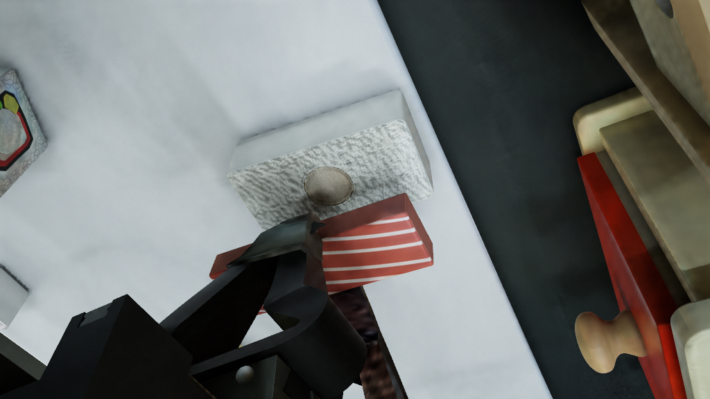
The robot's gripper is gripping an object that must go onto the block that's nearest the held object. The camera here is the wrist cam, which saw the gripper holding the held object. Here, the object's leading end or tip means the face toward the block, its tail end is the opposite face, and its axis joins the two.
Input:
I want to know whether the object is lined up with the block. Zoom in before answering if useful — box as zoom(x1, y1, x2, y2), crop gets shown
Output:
zoom(170, 40, 520, 390)
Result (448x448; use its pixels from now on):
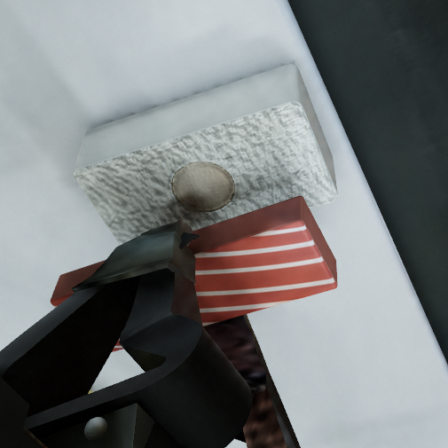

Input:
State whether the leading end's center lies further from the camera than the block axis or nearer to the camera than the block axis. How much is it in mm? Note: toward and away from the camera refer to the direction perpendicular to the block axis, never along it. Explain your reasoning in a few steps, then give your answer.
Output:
Leading end at (193,267), block at (205,187)
Gap along the axis ≈ 24.1 mm
Pushed straight on, it lands at (200,212)
Its miss has a component of 25.8 px further from the camera
Scale that way ≈ 2.57 px/mm
Offset = 25.8 / 2.57 = 10.0 mm
Final answer: 10.0 mm further

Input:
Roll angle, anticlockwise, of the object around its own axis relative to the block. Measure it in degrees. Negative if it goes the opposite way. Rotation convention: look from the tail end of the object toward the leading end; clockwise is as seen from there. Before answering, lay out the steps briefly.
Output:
Across its leading end, its midline runs from (81,302) to (320,228)
Matched to the block, that would run from (77,297) to (323,234)
So it's rolled about 4° anticlockwise
Final answer: 4
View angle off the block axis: 38°
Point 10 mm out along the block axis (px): (203,208)
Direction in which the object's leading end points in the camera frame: [0.06, -0.62, 0.78]
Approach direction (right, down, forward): [0.04, -0.63, 0.77]
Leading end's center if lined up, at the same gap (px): (199,241)
